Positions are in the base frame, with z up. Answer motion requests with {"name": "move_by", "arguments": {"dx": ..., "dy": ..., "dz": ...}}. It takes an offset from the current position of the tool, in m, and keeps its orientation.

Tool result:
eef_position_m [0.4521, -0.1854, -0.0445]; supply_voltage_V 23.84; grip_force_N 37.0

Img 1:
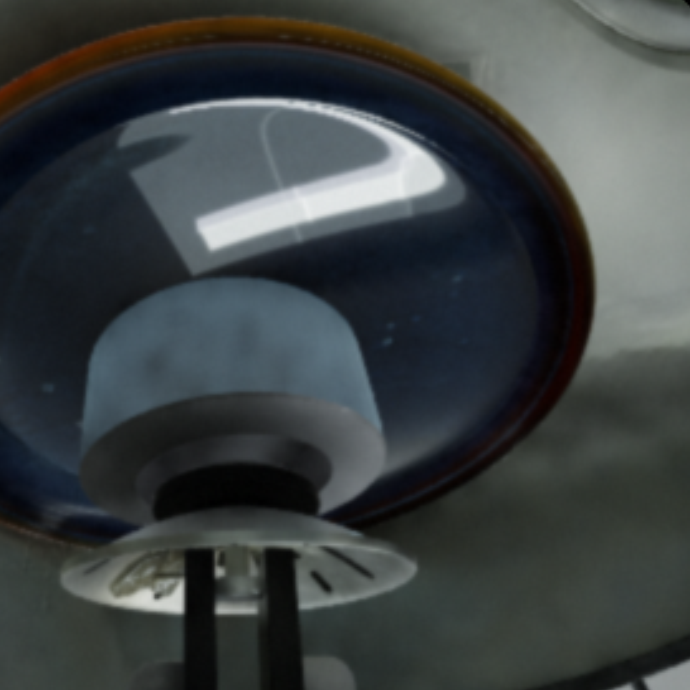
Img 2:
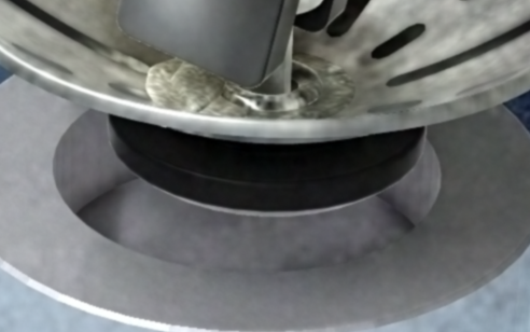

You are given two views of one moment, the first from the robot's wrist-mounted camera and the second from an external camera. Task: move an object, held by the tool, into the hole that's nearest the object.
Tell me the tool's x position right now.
0.4521
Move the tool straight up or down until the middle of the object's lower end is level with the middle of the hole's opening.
{"name": "move_by", "arguments": {"dx": 0.0000, "dy": 0.0000, "dz": -0.0024}}
